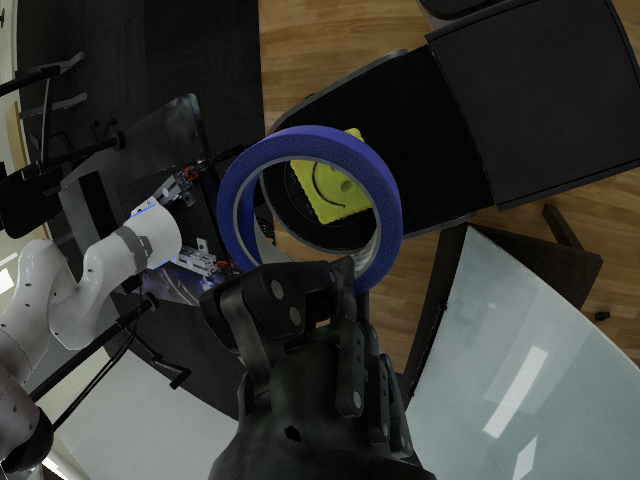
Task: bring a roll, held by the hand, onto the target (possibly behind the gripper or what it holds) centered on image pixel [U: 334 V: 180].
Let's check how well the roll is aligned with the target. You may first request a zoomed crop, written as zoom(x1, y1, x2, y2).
zoom(150, 70, 440, 360)
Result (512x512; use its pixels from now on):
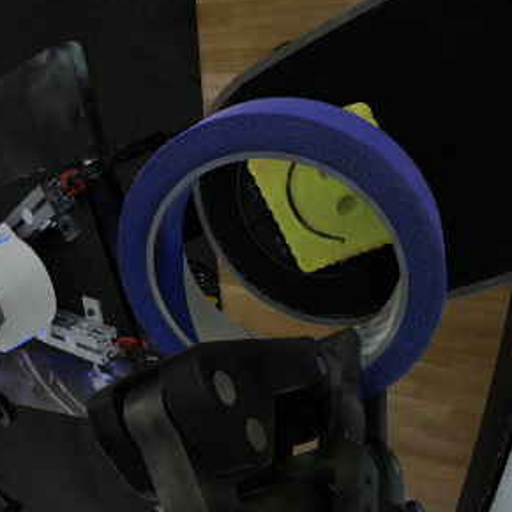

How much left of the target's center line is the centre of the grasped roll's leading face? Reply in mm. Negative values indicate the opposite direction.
3.0

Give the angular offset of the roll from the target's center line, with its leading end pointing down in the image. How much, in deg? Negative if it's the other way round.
-2.8

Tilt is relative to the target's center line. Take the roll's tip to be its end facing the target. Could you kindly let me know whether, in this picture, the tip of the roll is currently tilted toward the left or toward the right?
The tip is tilted toward the left.

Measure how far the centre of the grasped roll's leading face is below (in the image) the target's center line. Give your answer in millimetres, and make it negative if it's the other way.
12.7

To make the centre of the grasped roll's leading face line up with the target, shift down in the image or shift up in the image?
up
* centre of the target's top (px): (325, 195)
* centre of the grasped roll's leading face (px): (288, 249)
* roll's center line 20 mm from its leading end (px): (274, 277)
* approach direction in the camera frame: [0.43, -0.43, 0.80]
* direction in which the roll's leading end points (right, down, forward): [0.20, -0.50, 0.84]
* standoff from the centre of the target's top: 24.5 mm
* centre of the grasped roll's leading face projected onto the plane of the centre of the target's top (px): (317, 226)
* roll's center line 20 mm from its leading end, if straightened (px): (259, 272)
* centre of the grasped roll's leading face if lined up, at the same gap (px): (296, 214)
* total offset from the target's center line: 13.0 mm
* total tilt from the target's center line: 14.3°
